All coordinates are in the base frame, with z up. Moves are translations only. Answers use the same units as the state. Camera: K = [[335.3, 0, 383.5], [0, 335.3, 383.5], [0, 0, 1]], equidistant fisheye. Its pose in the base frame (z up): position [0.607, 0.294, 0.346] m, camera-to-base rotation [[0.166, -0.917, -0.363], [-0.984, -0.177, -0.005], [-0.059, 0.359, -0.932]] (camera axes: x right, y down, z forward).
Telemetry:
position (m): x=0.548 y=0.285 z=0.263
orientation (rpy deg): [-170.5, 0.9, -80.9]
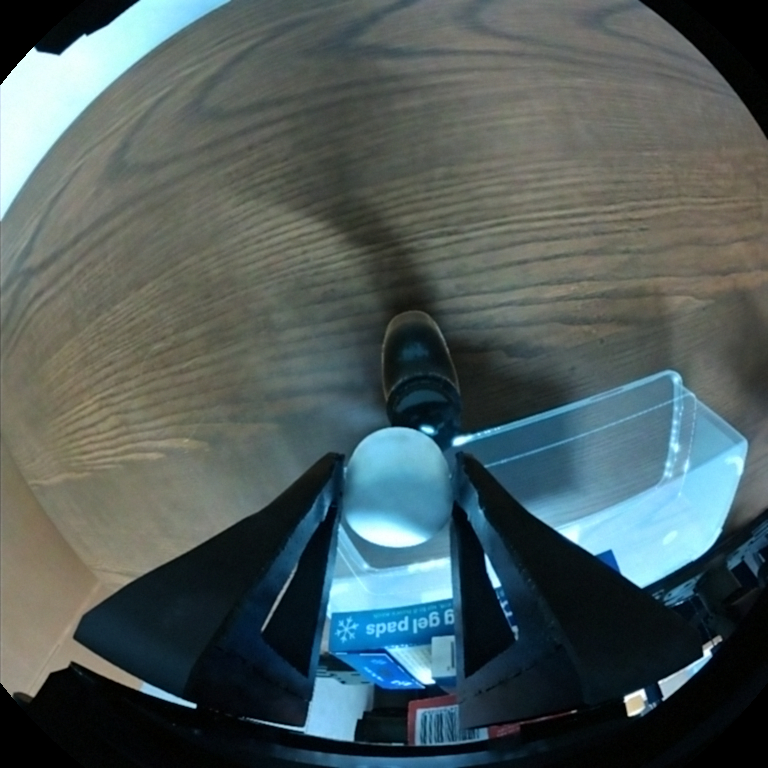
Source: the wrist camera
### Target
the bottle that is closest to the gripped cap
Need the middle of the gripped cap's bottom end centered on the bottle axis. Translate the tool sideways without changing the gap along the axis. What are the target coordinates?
x=0.555 y=0.277 z=0.263
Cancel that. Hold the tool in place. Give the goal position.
x=0.548 y=0.285 z=0.263
